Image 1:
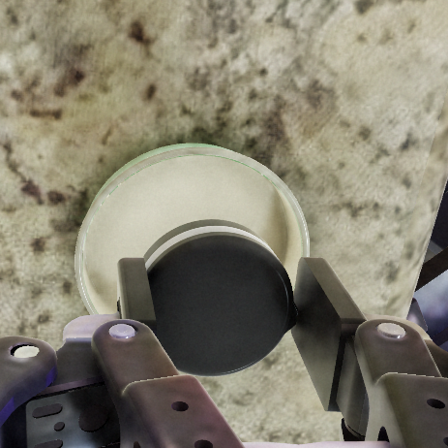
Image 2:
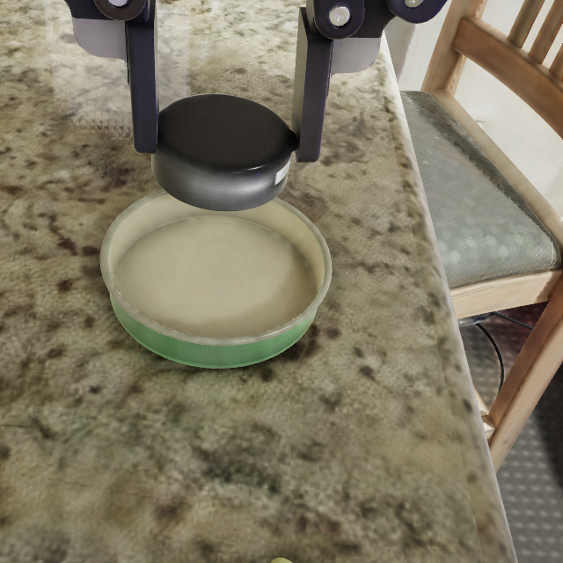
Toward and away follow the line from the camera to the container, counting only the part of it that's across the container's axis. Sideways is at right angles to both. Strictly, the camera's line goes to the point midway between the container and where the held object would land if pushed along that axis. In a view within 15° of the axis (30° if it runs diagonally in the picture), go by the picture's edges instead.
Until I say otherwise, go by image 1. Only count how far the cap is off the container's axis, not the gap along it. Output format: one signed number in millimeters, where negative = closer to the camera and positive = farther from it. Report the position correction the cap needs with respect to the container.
5.4
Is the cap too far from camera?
No
